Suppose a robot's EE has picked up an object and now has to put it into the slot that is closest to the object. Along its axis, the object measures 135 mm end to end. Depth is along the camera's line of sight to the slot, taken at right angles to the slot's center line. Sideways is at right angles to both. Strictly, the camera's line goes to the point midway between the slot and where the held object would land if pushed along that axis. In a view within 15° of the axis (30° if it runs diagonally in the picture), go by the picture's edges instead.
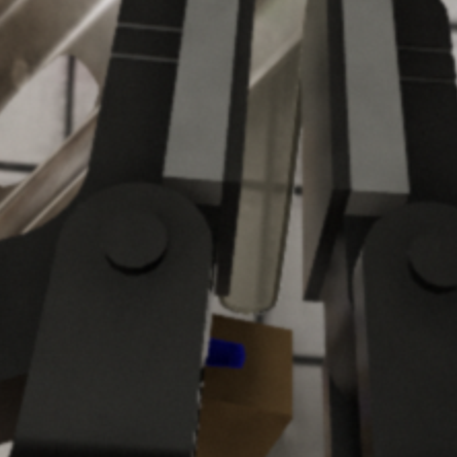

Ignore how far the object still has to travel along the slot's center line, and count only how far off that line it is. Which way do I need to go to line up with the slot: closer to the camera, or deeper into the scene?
Closer to the camera.

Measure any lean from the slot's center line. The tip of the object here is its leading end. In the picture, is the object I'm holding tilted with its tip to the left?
No

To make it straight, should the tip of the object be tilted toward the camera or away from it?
The tip should be tilted 7° toward the camera.

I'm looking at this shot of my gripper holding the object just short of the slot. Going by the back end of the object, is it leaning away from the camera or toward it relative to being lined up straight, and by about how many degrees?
Toward the camera, 7°

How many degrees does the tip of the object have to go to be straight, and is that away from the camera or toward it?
7°, toward the camera

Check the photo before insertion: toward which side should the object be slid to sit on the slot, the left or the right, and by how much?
The left, 3.7 mm
